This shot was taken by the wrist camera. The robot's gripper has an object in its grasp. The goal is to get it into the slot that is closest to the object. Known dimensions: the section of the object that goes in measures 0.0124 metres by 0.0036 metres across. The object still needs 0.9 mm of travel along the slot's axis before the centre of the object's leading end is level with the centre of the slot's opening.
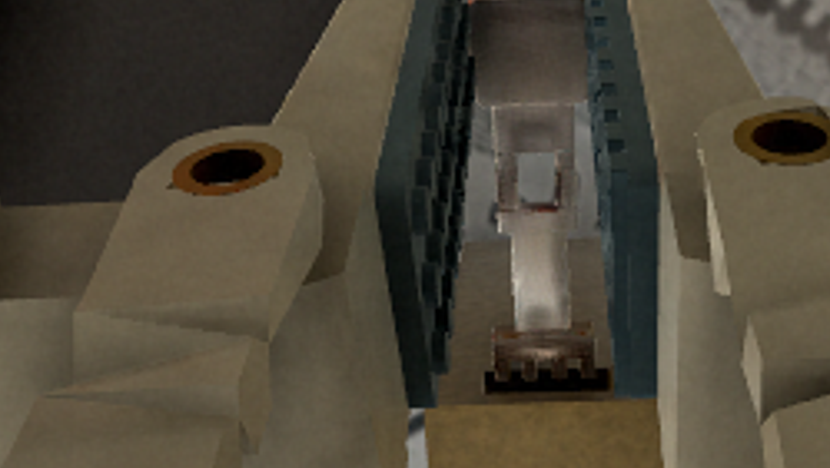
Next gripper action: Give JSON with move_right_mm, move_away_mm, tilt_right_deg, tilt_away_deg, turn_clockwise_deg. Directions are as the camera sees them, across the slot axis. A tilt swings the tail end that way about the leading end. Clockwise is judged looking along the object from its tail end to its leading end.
{"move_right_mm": 0.1, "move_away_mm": 0.2, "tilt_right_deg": 1, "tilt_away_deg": 7, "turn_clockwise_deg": 0}
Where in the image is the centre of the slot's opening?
(546, 380)
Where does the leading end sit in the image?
(545, 374)
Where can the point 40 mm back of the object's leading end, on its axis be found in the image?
(530, 56)
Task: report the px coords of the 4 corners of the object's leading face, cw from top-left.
(495, 369), (594, 365), (595, 379), (495, 383)
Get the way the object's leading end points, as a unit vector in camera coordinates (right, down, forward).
[0.04, 0.90, 0.43]
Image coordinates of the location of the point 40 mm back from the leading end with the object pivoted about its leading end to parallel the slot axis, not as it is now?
(534, 48)
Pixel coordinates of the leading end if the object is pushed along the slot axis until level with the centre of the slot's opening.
(545, 380)
